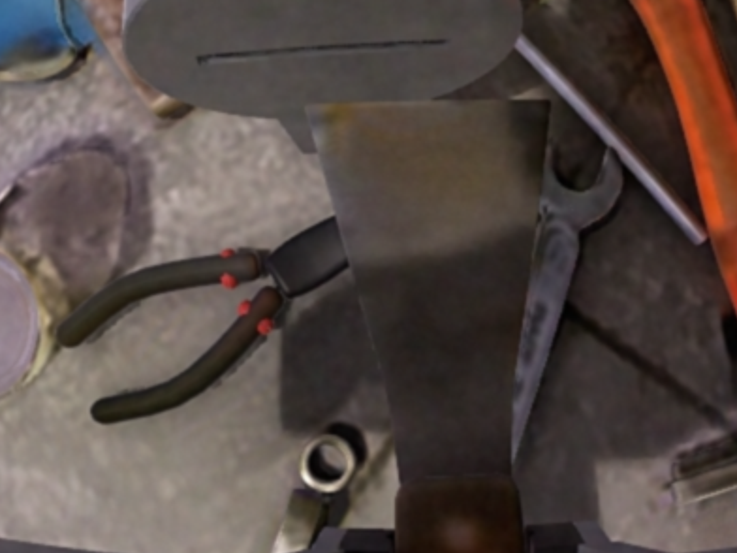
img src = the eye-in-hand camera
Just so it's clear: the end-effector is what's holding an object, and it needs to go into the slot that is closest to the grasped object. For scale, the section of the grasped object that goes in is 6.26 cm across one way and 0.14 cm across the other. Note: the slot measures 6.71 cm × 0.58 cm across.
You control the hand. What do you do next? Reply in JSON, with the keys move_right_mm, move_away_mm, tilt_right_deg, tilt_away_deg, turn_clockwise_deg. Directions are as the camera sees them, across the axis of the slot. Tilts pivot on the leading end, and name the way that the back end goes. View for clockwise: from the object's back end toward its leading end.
{"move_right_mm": -26.1, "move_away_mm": 1.8, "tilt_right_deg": 2, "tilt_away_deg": 16, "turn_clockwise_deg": 3}
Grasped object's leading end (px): (429, 100)
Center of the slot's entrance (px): (323, 50)
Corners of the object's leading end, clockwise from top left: (306, 103), (549, 98), (548, 101), (306, 106)
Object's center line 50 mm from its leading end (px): (444, 284)
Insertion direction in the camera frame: [-0.08, -0.98, 0.16]
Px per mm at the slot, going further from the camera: 1.7
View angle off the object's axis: 53 degrees
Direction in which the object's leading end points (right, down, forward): [-0.04, -0.91, 0.42]
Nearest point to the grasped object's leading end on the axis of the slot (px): (326, 111)
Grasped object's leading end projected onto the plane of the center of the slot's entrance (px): (422, 39)
